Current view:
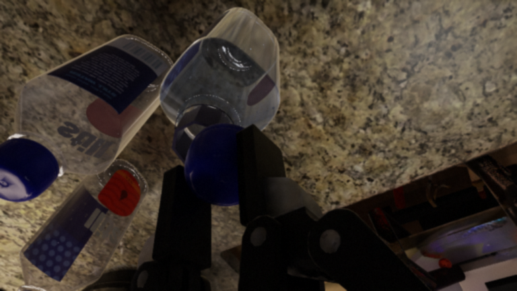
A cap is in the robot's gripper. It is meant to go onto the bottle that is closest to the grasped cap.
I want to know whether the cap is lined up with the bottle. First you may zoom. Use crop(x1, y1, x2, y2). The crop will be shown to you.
crop(130, 20, 340, 230)
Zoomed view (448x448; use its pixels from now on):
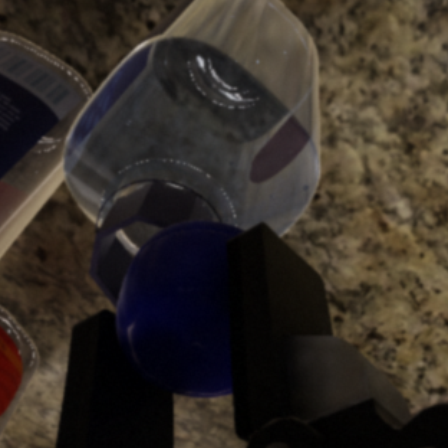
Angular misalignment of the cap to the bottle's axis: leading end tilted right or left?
left
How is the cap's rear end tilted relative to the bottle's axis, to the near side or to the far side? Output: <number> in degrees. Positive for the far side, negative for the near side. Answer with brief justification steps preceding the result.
Leading end at (209, 280)
20 mm back along its center line: (195, 349)
If it were straight, that would be at (193, 342)
The difference has a component of 7.0 px to the far side
At about 4.34 px/mm, that's 7.0 / 4.34 = 1.6 mm
Its rear end leans asin(1.6 / 20) = 5° that way, so its leading end points to the near side
Answer: 5
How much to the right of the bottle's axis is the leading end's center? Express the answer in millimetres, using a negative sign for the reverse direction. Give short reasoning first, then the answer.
Leading end at (209, 280), bottle at (149, 270)
Gap along the axis ≈ 4.6 mm
Pushed straight on, it lands at (212, 268)
Its miss has a component of 59.0 px right
Scale that way ≈ 4.77 px/mm
Offset = 59.0 / 4.77 = 12.4 mm
Answer: 12.4
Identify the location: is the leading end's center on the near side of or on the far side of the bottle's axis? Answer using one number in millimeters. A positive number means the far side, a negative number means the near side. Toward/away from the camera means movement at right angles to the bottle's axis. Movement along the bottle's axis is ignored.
-5.5
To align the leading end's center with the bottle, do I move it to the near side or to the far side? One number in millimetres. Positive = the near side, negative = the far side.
-5.5
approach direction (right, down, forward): [0.06, -0.53, 0.85]
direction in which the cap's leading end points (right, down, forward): [0.04, -0.60, 0.80]
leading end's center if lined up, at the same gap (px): (144, 282)
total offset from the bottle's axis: 13.5 mm
